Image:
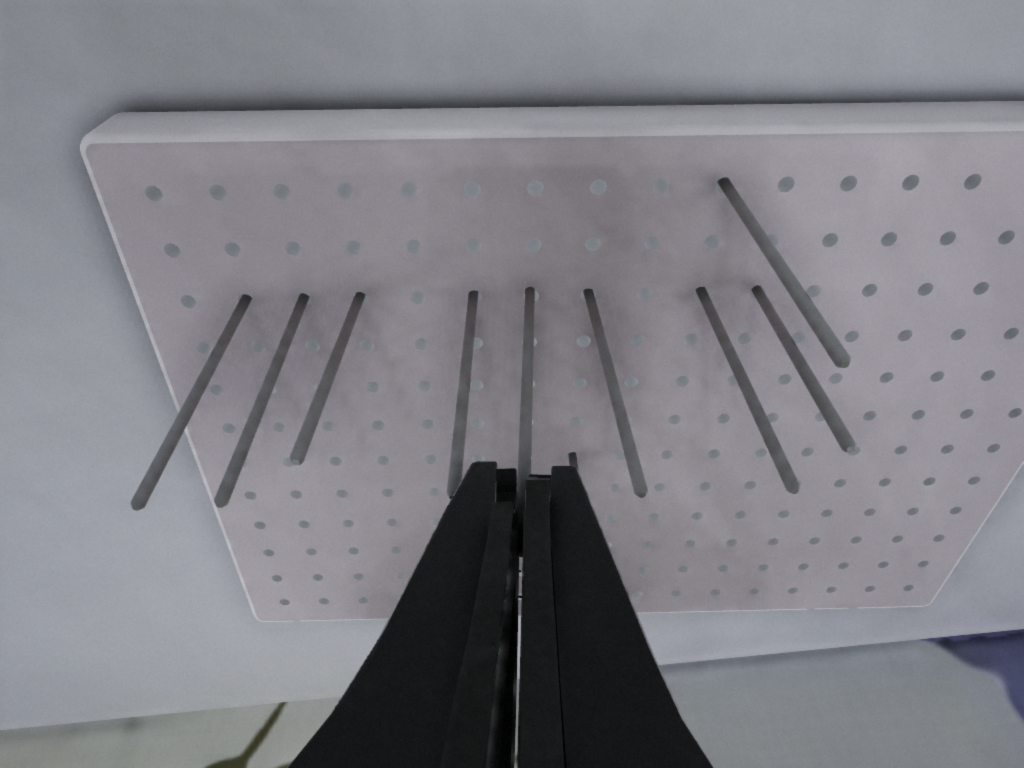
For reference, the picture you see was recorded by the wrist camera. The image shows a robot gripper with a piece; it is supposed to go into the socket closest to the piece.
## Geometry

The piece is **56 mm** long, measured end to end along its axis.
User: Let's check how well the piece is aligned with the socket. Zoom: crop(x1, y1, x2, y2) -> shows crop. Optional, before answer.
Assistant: crop(480, 240, 620, 380)
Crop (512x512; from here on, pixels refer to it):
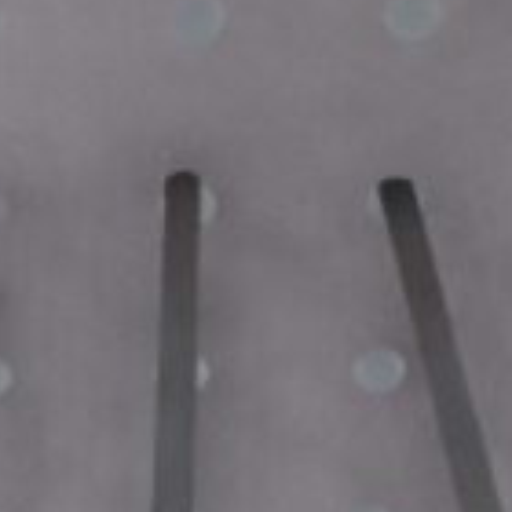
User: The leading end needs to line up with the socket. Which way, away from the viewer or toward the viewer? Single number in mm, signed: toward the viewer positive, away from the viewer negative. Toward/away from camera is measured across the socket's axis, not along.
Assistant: -1.6
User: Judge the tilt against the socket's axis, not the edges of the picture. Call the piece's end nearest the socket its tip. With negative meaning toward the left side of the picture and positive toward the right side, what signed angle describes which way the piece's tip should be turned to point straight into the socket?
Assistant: -3°
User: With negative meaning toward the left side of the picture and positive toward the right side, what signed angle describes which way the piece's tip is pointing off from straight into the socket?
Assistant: +3°
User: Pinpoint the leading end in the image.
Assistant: (182, 179)
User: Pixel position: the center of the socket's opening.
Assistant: (187, 204)
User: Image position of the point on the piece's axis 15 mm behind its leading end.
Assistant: (177, 365)
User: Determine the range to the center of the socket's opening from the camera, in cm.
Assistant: 12.1 cm
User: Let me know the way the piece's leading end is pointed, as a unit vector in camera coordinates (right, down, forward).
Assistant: [0.04, -0.63, 0.77]
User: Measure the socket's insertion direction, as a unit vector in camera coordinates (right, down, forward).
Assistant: [-0.02, -0.62, 0.79]
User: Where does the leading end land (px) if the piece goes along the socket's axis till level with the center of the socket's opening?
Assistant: (182, 175)
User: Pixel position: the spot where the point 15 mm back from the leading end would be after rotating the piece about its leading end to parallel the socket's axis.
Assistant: (198, 358)
